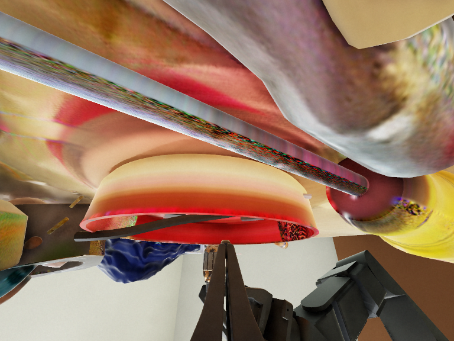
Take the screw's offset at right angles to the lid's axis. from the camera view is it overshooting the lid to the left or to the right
to the right
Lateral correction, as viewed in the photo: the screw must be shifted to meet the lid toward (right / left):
Left
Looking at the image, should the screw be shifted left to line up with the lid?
Yes
